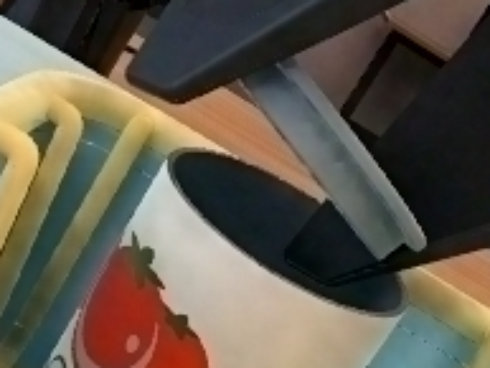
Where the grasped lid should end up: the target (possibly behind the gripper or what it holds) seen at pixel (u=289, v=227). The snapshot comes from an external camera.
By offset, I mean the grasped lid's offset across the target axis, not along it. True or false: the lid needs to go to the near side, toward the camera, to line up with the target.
False
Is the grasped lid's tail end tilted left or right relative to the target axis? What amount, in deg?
20° right
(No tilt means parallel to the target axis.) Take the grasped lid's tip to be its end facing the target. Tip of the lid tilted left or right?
Left
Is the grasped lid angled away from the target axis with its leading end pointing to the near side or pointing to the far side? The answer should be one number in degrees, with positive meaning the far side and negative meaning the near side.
-14
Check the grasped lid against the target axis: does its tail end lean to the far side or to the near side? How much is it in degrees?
14° to the far side
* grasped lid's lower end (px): (293, 152)
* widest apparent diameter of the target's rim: 267 px
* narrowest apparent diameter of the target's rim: 79 px
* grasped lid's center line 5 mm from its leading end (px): (320, 131)
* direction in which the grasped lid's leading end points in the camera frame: [-0.79, 0.61, 0.00]
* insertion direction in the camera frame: [-0.52, 0.82, 0.23]
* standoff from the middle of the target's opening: 12 mm
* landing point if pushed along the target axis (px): (254, 214)
